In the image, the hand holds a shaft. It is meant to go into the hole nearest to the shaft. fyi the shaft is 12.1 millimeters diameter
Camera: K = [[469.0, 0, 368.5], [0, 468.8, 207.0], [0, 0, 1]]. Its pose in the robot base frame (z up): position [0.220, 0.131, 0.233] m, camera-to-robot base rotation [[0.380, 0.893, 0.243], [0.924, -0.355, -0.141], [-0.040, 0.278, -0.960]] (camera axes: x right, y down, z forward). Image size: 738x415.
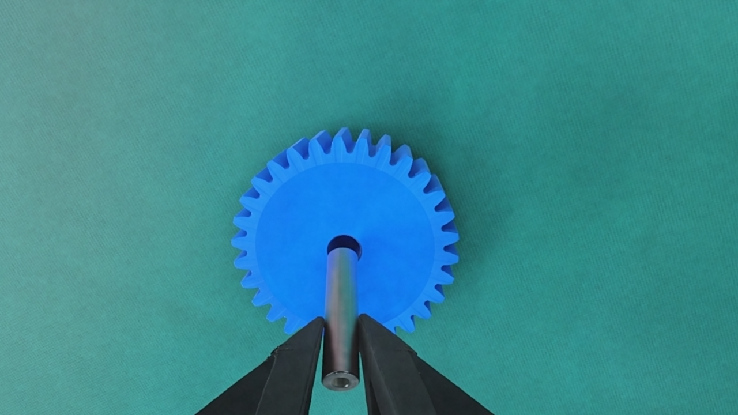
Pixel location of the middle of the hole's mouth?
(344, 251)
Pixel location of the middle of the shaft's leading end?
(342, 257)
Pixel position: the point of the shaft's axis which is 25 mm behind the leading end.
(341, 308)
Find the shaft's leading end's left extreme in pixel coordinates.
(327, 255)
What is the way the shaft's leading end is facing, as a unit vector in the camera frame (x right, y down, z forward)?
[-0.03, -0.65, 0.76]
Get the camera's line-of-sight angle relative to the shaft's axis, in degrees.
47
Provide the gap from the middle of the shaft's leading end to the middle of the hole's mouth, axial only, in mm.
12.9
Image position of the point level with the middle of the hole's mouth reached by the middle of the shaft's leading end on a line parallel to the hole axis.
(345, 246)
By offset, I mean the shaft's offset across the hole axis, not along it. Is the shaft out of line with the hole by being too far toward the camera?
Yes
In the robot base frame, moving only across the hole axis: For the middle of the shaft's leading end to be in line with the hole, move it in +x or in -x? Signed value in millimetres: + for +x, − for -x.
+1.9
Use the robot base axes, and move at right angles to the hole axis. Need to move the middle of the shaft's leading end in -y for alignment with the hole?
Yes
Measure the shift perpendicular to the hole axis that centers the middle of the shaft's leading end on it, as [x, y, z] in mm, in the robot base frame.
[1.9, -1.3, 0.0]
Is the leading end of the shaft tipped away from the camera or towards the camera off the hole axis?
Towards
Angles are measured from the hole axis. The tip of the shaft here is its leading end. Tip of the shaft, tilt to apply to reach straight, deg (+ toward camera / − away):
-23°
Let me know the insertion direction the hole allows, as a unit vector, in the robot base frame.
[0.00, 0.00, -1.00]
